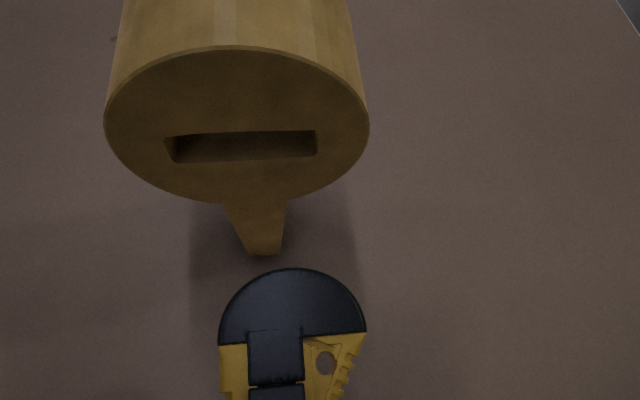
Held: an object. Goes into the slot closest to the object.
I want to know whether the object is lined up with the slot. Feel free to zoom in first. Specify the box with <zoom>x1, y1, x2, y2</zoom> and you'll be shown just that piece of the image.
<zoom>50, 20, 430, 400</zoom>
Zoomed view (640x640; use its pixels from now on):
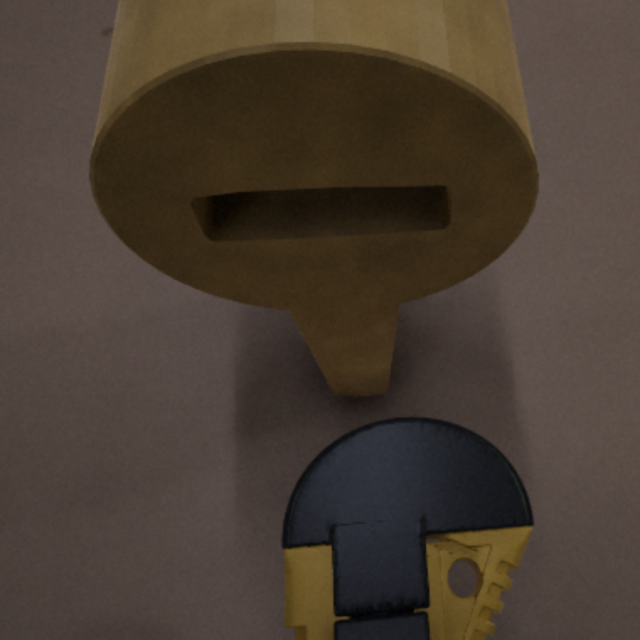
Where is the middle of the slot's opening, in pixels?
(326,213)
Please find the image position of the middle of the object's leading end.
(402,421)
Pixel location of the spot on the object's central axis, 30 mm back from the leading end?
(415,613)
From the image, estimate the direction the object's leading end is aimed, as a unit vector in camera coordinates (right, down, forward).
[-0.09, -0.92, 0.37]
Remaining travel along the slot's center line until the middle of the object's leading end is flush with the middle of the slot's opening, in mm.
32.4 mm
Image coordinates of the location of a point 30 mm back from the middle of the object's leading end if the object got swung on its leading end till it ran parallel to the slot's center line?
(413,612)
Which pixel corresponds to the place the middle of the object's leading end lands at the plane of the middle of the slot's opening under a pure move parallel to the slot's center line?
(392,259)
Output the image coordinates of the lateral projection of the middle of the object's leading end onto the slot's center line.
(328,391)
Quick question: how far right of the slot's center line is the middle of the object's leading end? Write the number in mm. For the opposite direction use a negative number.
11.4
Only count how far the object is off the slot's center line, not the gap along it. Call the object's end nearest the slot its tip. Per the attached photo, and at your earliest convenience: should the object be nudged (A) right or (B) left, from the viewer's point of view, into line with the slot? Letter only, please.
B
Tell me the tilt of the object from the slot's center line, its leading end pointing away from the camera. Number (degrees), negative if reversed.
-6.2
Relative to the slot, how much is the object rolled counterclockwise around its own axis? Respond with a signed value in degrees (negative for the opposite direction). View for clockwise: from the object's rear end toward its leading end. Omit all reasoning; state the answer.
-1.4
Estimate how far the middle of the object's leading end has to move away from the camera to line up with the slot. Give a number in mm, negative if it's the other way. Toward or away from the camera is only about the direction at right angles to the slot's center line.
-15.2
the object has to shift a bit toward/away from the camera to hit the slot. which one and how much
toward, 15.2 mm
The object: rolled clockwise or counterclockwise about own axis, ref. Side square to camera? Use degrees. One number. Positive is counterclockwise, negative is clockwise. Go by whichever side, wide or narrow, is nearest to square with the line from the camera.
-1.4
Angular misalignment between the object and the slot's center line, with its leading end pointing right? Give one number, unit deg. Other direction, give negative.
-0.7
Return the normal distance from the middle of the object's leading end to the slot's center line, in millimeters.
19.1 mm
